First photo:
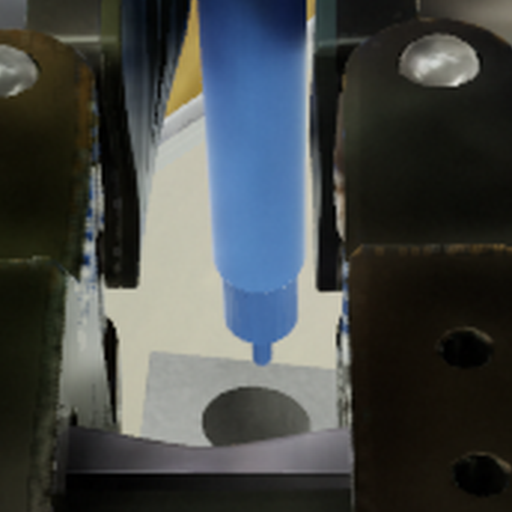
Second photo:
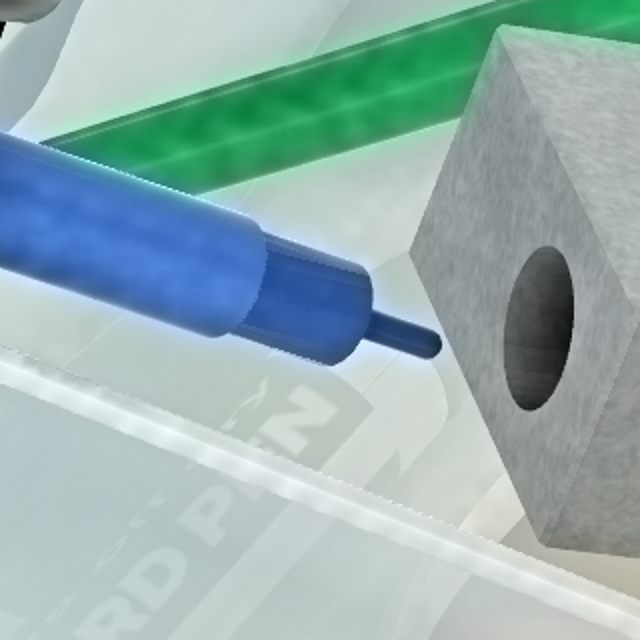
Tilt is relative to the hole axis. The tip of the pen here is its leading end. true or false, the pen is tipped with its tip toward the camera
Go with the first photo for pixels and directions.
false
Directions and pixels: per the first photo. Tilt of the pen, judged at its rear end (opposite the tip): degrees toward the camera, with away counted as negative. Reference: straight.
15°
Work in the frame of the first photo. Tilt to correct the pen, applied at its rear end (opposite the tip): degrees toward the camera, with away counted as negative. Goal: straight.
-15°
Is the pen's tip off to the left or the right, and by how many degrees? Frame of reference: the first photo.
The right, 5°
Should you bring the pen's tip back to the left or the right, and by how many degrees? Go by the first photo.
The left, 5°
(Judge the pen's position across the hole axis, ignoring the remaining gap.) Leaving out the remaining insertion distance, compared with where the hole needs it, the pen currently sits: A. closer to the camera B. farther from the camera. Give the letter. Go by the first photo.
B
